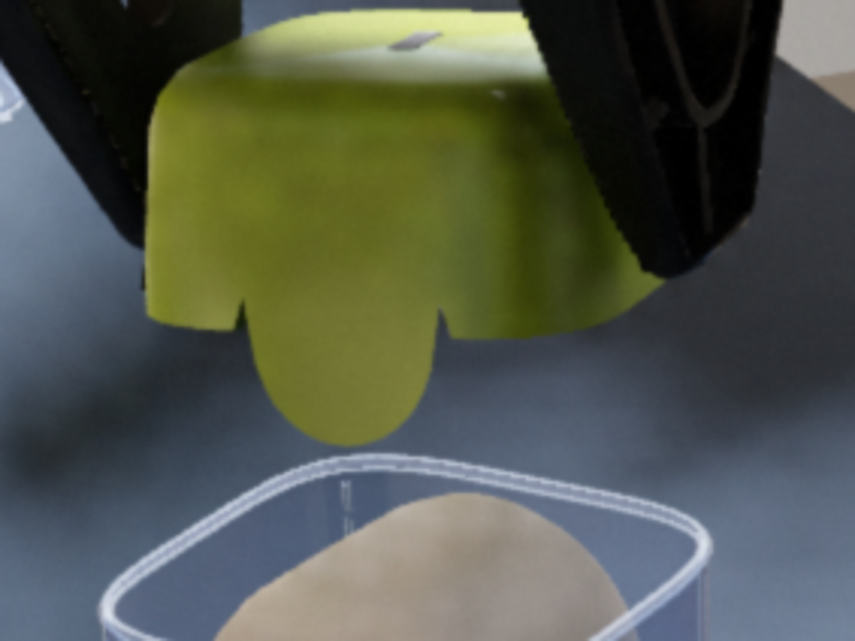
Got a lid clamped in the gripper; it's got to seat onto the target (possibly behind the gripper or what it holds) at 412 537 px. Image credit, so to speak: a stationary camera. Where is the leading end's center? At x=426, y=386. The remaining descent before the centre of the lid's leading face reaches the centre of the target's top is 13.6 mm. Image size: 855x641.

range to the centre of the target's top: 48.4 cm
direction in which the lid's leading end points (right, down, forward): [0.03, 0.98, 0.21]
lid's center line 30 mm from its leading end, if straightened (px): x=408, y=63
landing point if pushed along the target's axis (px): x=434, y=528

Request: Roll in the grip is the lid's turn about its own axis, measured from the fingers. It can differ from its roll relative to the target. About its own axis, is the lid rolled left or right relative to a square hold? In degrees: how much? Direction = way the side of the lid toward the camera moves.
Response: right, 15°

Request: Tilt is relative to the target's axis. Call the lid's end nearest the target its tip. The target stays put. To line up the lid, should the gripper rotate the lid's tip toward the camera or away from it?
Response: Rotate the tip 9° away from the camera.

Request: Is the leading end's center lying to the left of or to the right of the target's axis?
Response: right

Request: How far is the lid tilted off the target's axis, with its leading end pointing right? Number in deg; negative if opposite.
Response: -1

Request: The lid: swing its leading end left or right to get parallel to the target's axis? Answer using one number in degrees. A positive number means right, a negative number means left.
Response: 1

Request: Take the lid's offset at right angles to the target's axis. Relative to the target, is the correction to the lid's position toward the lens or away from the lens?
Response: Toward the lens
